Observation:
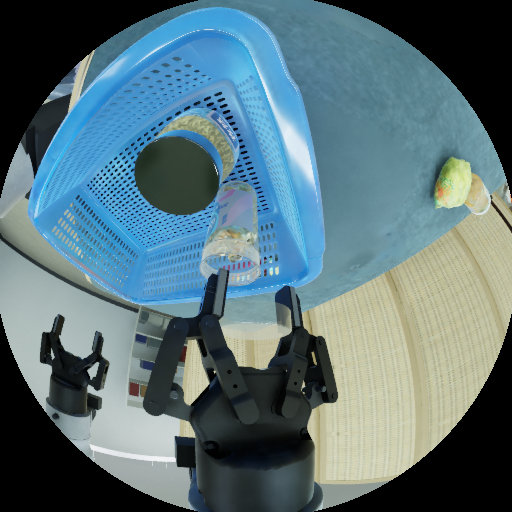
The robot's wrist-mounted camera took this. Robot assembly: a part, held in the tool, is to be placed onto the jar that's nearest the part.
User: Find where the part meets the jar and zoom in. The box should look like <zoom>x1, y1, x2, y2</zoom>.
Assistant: <zoom>170, 210, 350, 390</zoom>
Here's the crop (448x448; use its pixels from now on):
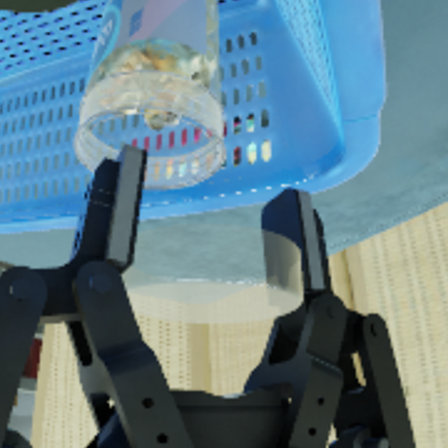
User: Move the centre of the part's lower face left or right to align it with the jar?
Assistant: Left
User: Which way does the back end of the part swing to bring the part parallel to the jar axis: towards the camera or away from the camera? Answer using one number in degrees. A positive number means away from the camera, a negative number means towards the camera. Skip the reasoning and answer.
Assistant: 0
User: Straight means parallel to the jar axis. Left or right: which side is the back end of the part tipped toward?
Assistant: Left
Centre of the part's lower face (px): [209, 259]
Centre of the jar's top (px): [149, 154]
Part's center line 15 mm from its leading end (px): [208, 306]
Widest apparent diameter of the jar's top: 152 px
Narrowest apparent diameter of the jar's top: 82 px
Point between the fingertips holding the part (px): [211, 189]
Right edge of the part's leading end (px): [297, 261]
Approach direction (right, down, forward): [-0.02, -0.80, 0.61]
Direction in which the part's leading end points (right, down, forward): [0.02, -0.79, 0.61]
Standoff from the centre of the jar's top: 40.4 mm
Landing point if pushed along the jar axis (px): [208, 148]
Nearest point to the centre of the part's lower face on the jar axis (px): [142, 263]
